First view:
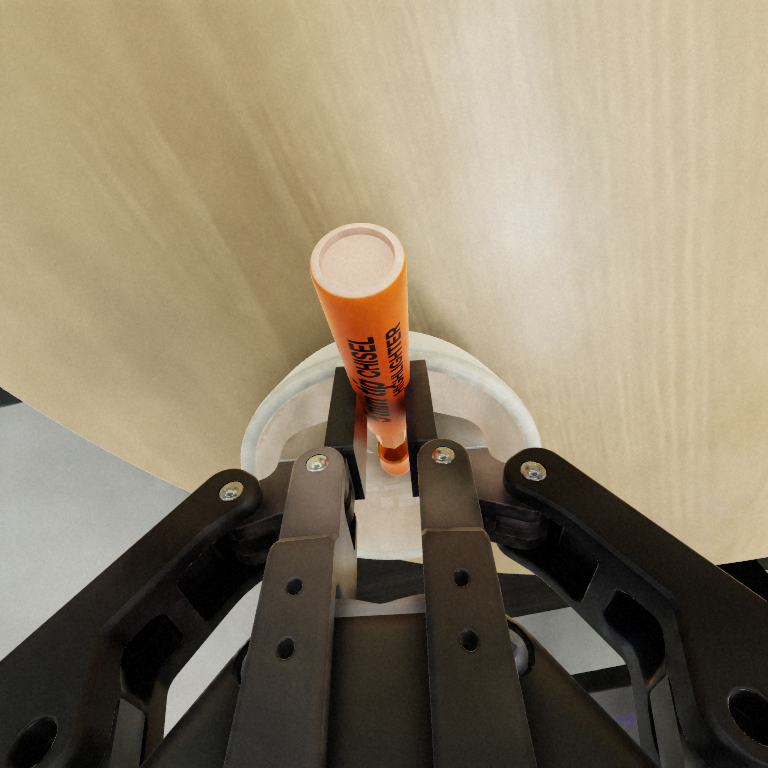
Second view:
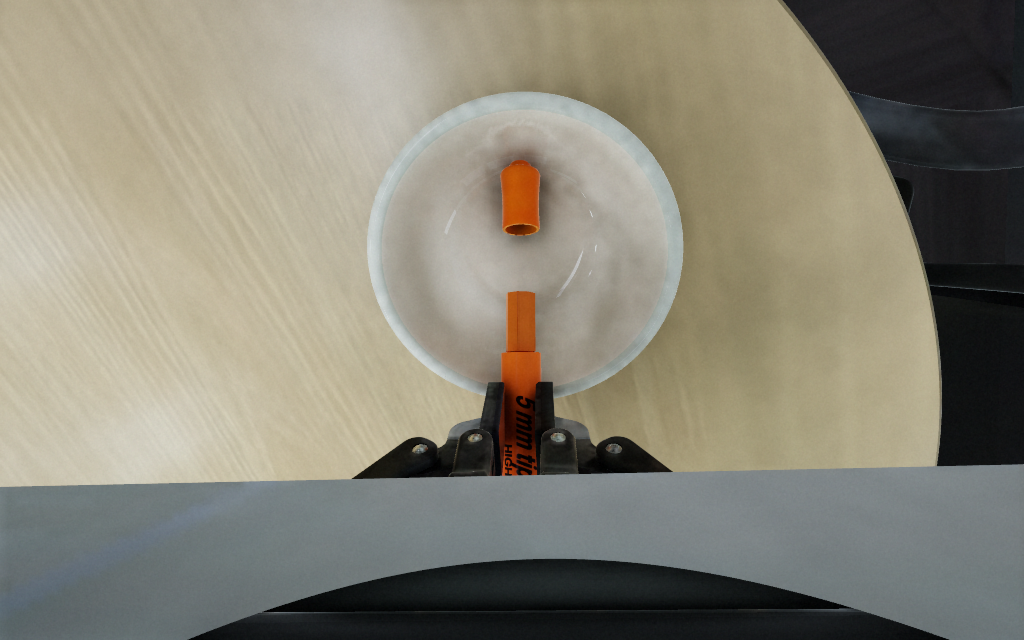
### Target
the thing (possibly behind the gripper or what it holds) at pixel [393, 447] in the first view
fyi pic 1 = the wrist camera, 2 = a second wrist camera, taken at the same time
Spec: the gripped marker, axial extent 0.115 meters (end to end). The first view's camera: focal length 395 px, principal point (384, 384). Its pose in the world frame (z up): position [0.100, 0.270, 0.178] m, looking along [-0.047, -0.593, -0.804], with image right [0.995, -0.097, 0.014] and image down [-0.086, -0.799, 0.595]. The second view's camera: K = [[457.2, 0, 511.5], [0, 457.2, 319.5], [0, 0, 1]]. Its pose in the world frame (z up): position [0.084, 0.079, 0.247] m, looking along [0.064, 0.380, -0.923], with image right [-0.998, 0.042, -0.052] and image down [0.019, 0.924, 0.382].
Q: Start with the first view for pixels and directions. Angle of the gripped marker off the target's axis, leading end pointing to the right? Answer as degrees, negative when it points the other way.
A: 0
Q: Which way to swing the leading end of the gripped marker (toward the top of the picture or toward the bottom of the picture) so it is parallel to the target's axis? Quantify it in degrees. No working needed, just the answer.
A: 0°
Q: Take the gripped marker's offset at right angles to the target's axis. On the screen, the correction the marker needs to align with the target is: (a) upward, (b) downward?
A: (a) upward
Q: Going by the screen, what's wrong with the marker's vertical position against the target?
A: It's low
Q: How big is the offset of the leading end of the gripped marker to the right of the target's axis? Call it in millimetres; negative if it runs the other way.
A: +0.7
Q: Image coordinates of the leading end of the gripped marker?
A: (391, 434)
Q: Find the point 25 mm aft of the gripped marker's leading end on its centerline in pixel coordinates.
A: (388, 416)
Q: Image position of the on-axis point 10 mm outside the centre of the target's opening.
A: (392, 442)
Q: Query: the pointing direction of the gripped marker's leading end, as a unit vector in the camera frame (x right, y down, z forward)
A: [0.07, 0.39, 0.92]
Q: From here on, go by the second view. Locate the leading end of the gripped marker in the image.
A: (520, 293)
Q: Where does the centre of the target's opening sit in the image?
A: (521, 229)
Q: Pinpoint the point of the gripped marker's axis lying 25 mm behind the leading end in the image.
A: (520, 348)
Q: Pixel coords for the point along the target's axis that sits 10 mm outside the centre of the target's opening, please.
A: (521, 250)
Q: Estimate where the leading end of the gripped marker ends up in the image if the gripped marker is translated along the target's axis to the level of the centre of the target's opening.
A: (519, 228)
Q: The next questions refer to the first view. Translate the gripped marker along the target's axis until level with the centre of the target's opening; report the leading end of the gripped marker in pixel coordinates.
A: (394, 450)
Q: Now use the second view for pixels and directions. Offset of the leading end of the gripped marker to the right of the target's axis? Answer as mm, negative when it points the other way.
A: -0.6
